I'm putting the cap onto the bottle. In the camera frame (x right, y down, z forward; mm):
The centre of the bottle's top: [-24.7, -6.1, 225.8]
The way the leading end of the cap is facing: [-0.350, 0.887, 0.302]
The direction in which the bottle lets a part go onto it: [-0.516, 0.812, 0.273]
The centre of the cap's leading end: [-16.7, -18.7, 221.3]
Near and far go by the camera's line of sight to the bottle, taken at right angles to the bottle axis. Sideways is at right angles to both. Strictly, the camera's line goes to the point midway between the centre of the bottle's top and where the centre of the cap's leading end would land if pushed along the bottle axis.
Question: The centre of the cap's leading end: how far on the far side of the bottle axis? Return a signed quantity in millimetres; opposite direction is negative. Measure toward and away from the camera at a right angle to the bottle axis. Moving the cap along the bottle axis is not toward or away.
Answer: -0.2
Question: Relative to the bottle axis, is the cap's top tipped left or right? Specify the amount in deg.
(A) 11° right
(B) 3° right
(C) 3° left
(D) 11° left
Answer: D
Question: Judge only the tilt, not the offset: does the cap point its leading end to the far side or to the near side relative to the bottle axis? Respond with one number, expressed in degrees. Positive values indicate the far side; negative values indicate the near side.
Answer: 1
